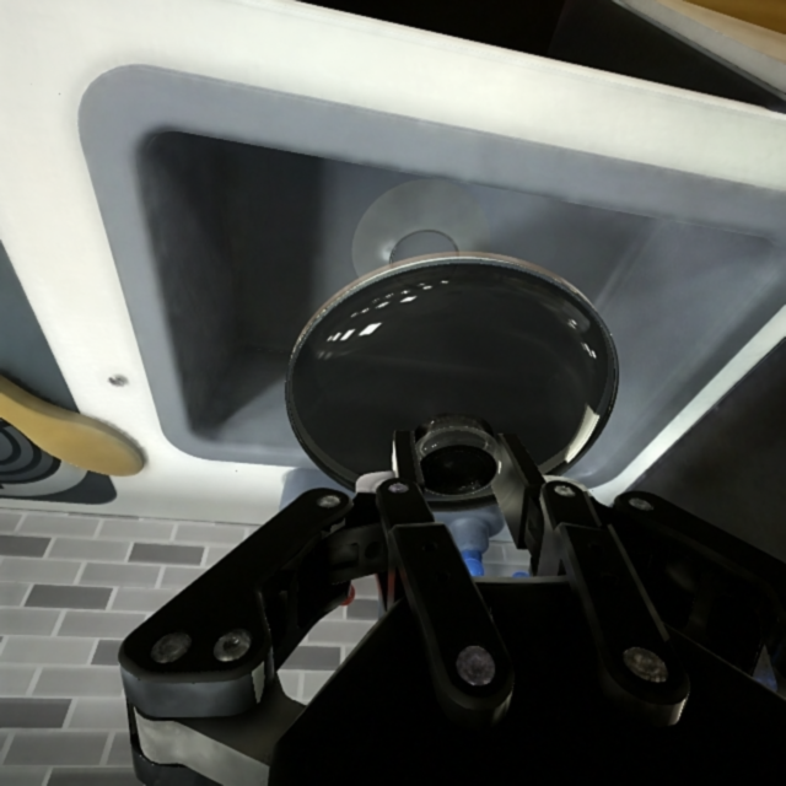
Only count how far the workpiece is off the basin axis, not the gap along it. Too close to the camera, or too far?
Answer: Too close.
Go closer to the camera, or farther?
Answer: Farther.
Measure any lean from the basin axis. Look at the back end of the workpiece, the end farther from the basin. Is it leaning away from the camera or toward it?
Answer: Toward it
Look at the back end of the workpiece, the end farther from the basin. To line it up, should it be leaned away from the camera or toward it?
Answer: Away
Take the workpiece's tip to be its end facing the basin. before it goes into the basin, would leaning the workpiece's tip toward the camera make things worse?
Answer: no
